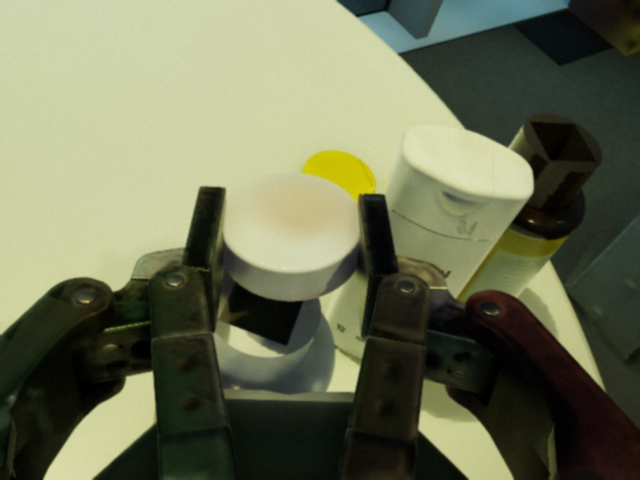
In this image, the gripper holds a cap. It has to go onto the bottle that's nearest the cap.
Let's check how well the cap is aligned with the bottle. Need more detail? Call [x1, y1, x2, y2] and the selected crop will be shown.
[150, 150, 410, 410]
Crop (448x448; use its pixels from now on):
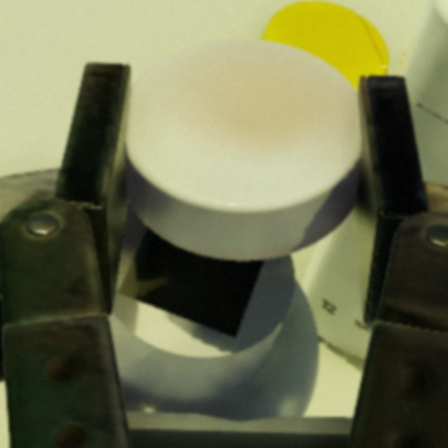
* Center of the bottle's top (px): (197, 266)
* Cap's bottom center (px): (243, 169)
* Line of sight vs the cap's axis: 43.9 degrees
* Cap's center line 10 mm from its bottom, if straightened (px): (255, 132)
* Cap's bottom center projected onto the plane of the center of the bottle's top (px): (223, 226)
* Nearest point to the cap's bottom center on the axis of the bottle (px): (214, 210)
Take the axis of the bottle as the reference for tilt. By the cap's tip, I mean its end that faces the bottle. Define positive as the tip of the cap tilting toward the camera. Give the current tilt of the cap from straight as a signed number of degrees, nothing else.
3.5
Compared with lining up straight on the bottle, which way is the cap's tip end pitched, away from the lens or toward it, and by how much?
Toward the lens, 3.5°
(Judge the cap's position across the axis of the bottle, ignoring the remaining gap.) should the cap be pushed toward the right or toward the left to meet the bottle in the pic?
toward the left
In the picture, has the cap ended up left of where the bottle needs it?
No
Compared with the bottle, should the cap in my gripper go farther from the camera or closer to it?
It should go closer to the camera.
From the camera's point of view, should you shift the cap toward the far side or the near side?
The near side
